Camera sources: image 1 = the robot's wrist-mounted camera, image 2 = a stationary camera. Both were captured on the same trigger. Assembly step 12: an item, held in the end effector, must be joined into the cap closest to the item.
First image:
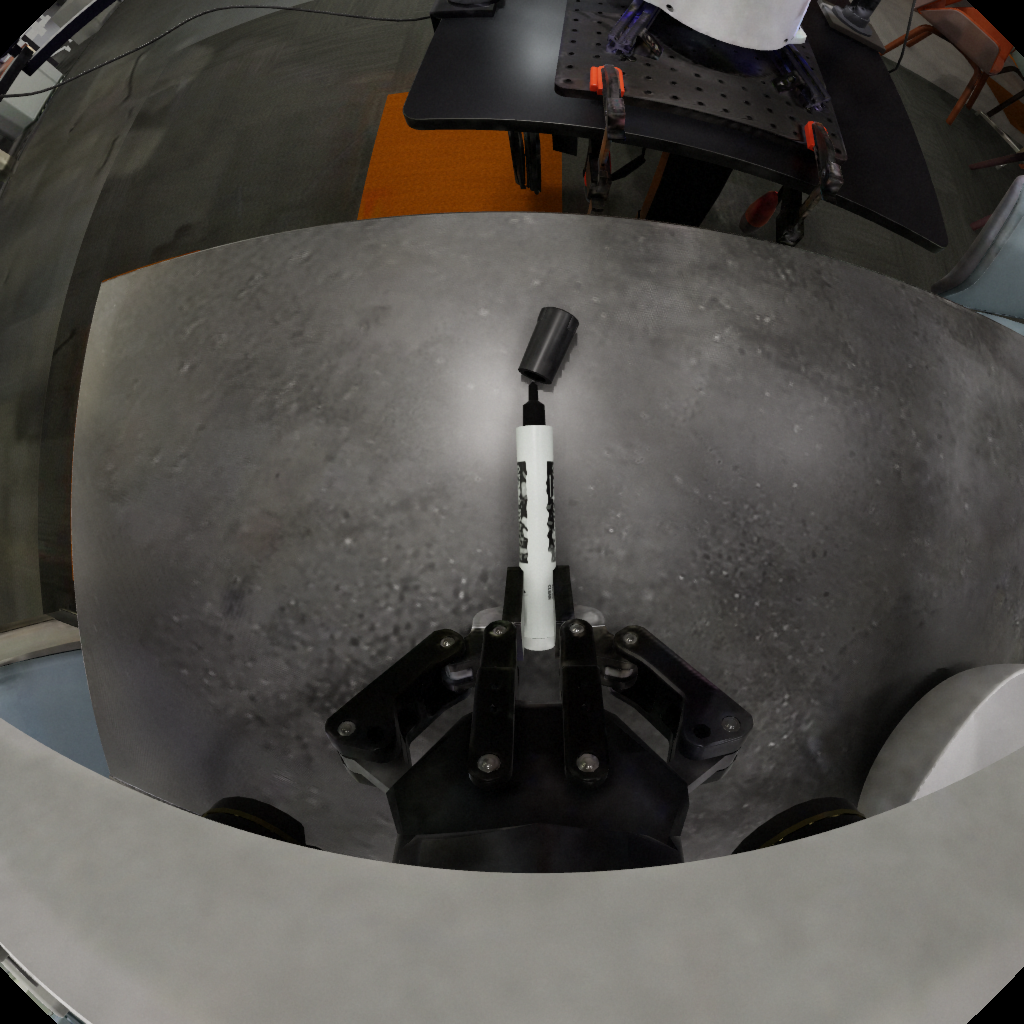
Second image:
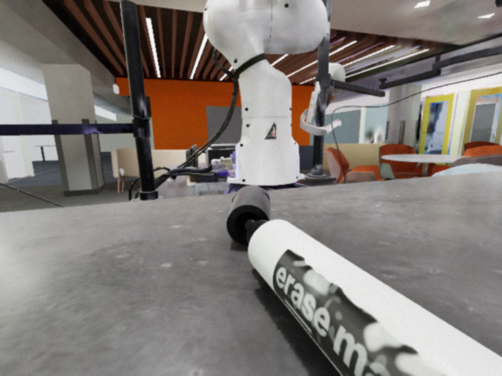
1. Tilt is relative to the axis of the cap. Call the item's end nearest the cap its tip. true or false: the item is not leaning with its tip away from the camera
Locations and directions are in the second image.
false

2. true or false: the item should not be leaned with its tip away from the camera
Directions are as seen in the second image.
true

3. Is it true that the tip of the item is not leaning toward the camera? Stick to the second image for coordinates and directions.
Yes

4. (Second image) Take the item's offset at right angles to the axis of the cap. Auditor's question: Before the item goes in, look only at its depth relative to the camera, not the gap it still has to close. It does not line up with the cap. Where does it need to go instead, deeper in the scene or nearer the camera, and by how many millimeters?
Deeper in the scene, 2.0 mm

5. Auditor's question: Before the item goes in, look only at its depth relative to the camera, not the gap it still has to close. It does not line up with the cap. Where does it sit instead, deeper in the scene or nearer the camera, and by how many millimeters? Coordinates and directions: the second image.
Nearer the camera, 2.0 mm

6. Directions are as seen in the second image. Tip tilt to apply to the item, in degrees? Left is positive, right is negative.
-24°

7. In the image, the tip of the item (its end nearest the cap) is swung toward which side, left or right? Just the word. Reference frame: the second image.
left
